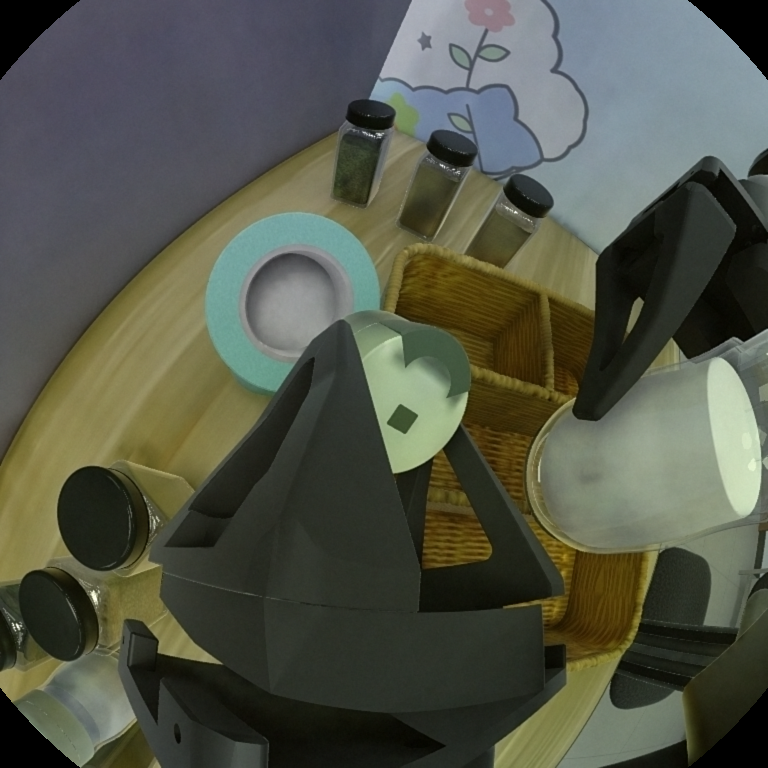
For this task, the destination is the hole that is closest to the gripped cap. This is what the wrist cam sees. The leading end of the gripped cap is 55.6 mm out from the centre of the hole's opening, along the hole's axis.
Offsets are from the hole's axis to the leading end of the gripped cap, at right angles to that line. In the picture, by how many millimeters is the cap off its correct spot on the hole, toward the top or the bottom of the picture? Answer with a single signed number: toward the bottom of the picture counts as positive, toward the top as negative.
+15.7 mm
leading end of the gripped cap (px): (368, 377)
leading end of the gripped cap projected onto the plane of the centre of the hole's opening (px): (319, 348)
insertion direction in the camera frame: [-0.49, -0.28, 0.82]
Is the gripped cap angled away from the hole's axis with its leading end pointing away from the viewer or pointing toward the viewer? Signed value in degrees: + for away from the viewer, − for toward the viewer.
1
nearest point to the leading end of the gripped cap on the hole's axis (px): (342, 316)
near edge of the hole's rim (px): (250, 281)
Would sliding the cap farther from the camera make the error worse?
Yes
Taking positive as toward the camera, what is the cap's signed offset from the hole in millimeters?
-19.3 mm
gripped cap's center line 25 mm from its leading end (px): (403, 404)
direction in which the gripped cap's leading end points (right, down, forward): [-0.45, -0.33, 0.83]
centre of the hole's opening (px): (298, 304)
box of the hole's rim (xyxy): [245, 250, 348, 357]
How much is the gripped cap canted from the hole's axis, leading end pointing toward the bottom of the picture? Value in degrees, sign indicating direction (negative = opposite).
-3
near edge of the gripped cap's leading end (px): (308, 352)
